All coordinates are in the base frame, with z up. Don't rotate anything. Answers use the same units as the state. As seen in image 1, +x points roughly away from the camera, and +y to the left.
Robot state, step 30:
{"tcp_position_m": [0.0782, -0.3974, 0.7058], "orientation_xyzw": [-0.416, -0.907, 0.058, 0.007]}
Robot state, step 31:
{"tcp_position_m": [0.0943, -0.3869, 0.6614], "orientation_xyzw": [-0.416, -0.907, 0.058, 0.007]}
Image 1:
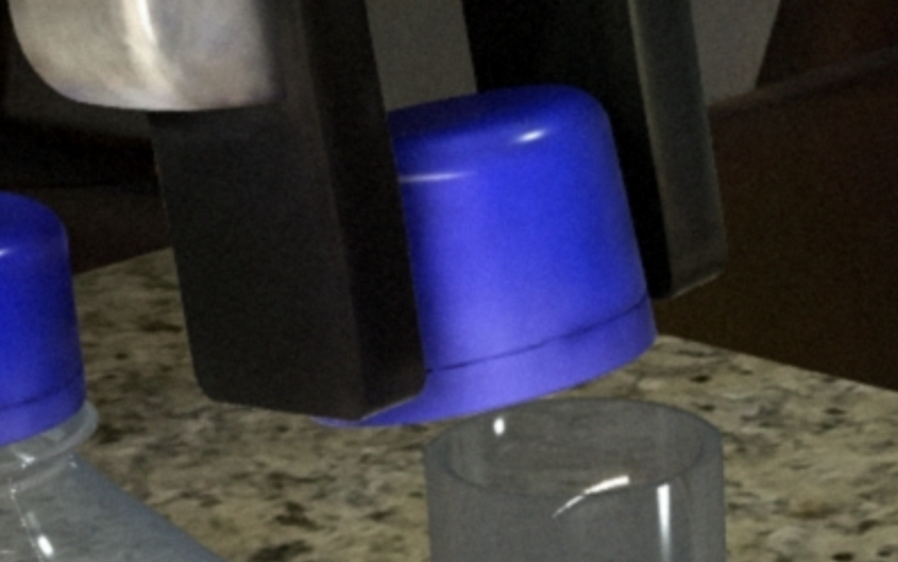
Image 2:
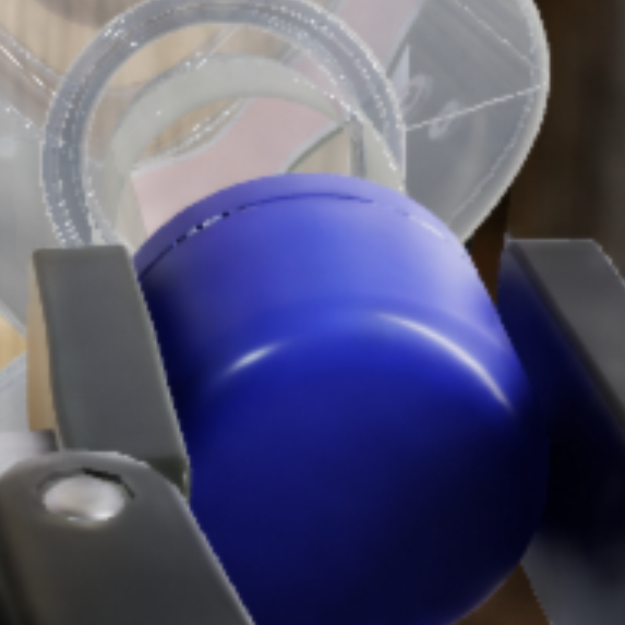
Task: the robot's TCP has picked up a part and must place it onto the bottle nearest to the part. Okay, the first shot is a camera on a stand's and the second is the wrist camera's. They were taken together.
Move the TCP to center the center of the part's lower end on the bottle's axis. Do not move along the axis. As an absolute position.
[0.0900, -0.3941, 0.6614]
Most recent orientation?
[-0.416, -0.907, 0.058, 0.007]
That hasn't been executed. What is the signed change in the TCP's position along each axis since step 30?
[0.0161, 0.0105, -0.0444]
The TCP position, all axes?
[0.0943, -0.3869, 0.6614]
